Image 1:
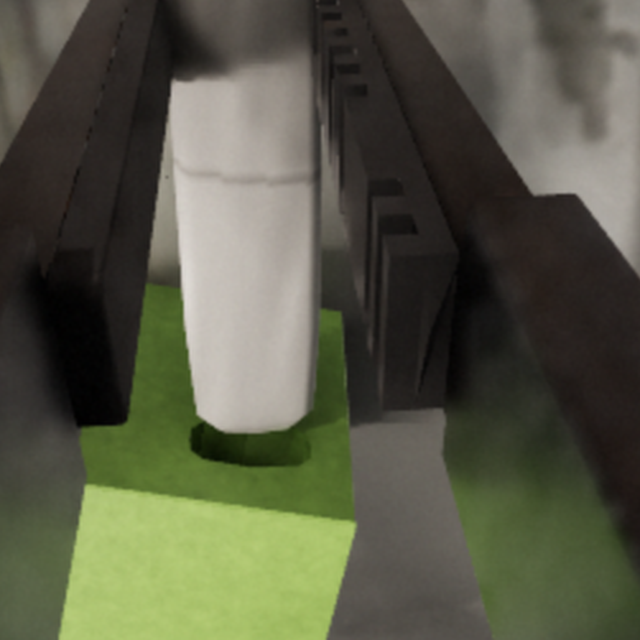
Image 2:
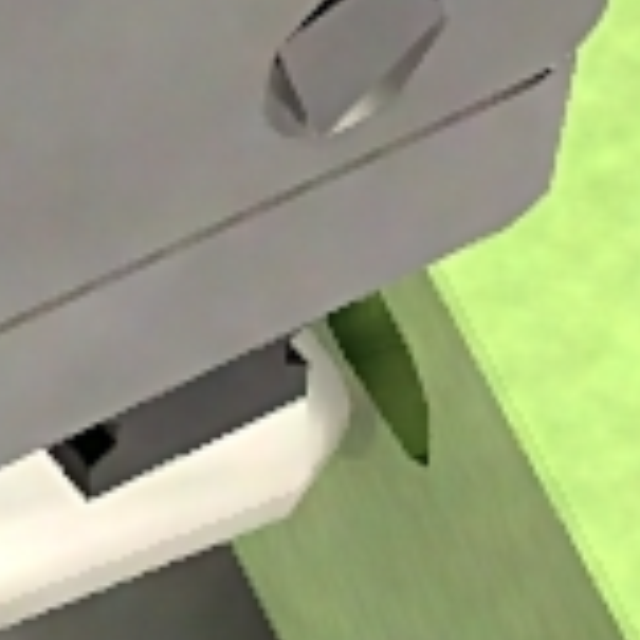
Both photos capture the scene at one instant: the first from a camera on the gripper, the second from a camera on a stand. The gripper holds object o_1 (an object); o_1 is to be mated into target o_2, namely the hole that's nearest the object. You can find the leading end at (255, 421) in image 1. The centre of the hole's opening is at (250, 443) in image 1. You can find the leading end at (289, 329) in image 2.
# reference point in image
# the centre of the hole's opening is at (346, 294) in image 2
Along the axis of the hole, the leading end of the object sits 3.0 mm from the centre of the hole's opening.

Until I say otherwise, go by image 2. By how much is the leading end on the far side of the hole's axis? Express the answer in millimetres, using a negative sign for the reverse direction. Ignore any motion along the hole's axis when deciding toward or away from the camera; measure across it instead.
1.8
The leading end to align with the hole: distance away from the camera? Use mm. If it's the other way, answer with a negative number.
-1.8
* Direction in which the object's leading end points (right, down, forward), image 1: [0.00, 0.78, 0.63]
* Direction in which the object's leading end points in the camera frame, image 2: [0.83, -0.29, 0.47]
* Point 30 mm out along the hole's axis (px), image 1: (276, 297)
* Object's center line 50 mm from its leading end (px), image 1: (251, 200)
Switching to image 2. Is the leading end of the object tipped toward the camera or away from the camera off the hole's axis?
Away
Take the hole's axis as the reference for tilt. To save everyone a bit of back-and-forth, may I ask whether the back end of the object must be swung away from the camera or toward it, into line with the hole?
Away
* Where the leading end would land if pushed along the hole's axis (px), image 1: (252, 435)
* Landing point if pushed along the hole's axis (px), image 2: (342, 311)
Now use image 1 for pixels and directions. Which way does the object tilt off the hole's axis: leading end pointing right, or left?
Right
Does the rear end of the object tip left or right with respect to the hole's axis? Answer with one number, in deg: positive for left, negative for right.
7
